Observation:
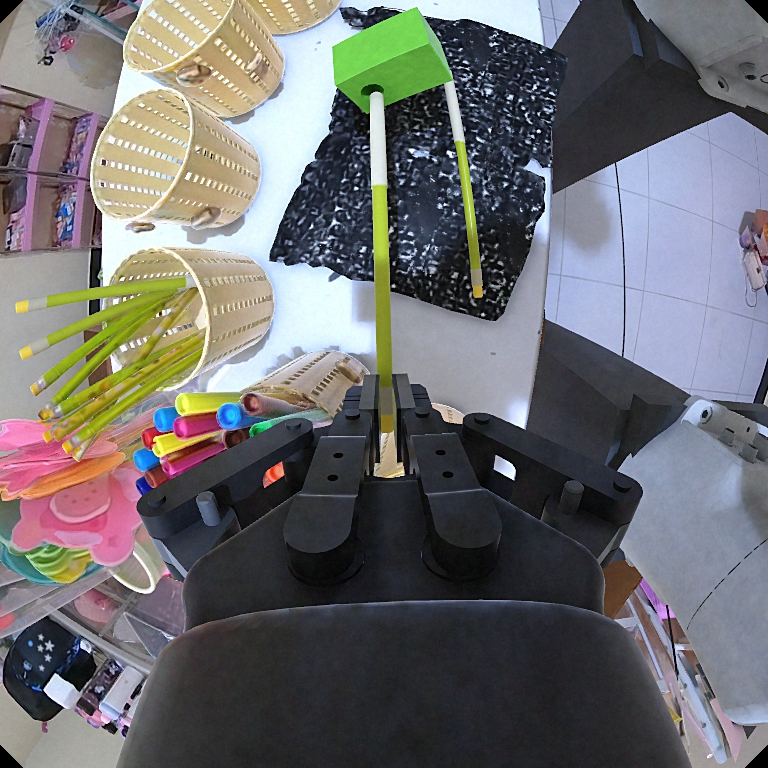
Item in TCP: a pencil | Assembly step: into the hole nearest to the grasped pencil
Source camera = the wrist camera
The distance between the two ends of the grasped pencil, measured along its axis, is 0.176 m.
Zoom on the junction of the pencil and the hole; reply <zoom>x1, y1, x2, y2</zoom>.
<zoom>310, 40, 410, 140</zoom>
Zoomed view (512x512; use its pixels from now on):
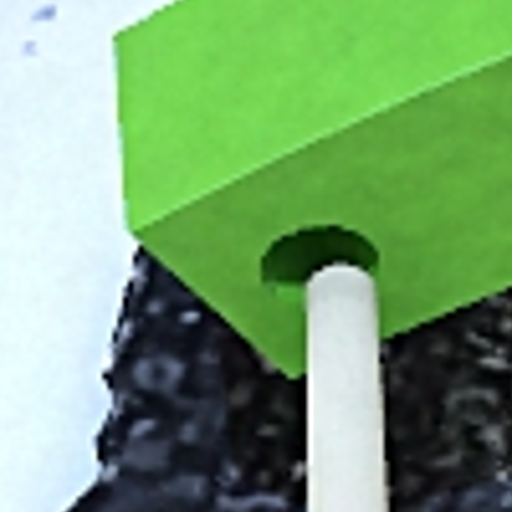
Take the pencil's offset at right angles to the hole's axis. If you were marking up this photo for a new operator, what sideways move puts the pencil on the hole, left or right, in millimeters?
Left, 2.0 mm
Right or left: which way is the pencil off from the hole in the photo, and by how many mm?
Right, 2.0 mm
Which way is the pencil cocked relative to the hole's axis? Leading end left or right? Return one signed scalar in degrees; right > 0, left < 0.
4.6
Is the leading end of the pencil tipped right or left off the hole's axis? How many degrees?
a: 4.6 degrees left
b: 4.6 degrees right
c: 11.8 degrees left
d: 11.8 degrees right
b
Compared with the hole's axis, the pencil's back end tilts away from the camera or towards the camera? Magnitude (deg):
1.6 degrees away
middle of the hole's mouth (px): [319, 266]
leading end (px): [340, 280]
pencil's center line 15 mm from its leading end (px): [343, 377]
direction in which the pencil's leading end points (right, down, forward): [-0.03, -1.00, -0.03]
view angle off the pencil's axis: 46.0 degrees
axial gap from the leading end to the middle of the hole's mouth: 2.6 mm
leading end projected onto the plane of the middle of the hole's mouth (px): [338, 264]
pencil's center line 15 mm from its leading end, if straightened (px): [354, 373]
